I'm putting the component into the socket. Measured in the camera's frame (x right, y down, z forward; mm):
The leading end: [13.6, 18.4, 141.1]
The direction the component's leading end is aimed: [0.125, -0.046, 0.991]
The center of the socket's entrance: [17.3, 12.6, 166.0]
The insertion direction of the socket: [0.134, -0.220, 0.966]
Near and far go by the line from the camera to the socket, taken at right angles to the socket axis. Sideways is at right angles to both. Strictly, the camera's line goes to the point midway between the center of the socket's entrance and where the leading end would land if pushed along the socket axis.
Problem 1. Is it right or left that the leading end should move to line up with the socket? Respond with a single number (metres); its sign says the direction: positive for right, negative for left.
0.0002
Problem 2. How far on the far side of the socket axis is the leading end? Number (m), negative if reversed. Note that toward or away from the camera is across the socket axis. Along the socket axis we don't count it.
0.0002
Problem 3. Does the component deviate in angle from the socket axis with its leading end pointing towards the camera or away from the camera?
away
